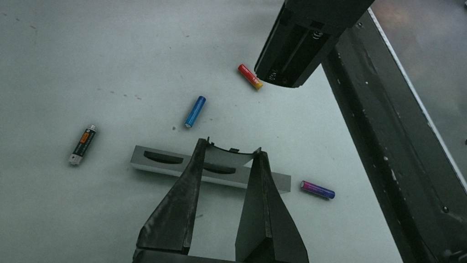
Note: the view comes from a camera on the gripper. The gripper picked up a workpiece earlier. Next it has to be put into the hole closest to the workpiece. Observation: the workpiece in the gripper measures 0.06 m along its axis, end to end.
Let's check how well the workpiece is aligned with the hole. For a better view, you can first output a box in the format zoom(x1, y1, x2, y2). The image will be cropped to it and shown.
zoom(170, 110, 270, 210)
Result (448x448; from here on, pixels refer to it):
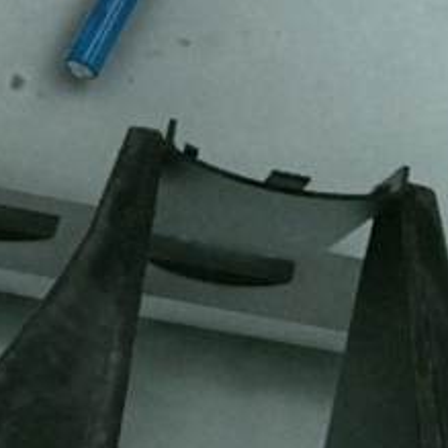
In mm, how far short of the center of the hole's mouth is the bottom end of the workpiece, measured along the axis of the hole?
Unclear when looking along the axis: about 18 to 43 mm. A look from the side would help.
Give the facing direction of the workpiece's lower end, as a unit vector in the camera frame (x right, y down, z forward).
[-0.18, 0.30, 0.94]
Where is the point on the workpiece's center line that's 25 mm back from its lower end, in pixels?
(257,207)
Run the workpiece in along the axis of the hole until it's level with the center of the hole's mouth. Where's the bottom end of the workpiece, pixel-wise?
(214,261)
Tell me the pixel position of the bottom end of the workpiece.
(238,231)
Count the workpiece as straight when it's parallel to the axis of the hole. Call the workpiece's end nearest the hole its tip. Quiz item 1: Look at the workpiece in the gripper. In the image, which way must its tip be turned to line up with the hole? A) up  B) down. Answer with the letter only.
B
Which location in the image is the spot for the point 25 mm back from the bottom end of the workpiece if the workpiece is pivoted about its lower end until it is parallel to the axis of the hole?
(264,200)
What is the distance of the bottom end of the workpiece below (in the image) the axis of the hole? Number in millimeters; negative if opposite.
-1
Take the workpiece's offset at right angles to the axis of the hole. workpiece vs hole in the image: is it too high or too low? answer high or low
high
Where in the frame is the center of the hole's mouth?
(212,264)
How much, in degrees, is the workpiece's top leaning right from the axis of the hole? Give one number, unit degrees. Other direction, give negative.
-3
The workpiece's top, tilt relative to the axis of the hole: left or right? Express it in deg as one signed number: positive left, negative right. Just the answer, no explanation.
+3
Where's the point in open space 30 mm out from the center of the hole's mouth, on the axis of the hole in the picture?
(236,235)
